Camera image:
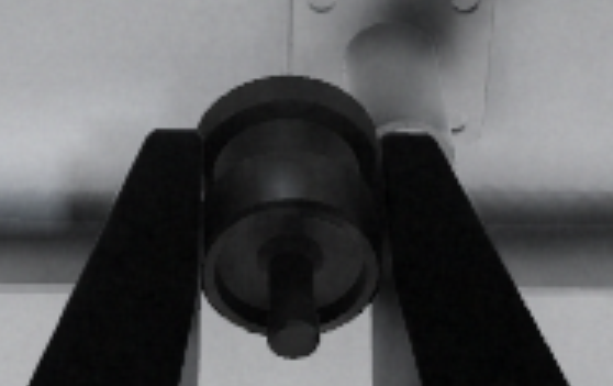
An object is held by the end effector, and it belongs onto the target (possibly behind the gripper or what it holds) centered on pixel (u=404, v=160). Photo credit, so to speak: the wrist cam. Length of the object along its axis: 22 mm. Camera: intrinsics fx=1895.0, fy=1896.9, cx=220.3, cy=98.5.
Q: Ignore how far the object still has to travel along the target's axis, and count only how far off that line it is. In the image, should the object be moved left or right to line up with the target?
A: Right

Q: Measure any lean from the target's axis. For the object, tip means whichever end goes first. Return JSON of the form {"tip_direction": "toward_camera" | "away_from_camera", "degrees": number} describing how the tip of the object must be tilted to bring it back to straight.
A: {"tip_direction": "away_from_camera", "degrees": 4.0}

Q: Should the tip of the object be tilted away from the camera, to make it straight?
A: Yes

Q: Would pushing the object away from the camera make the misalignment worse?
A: No
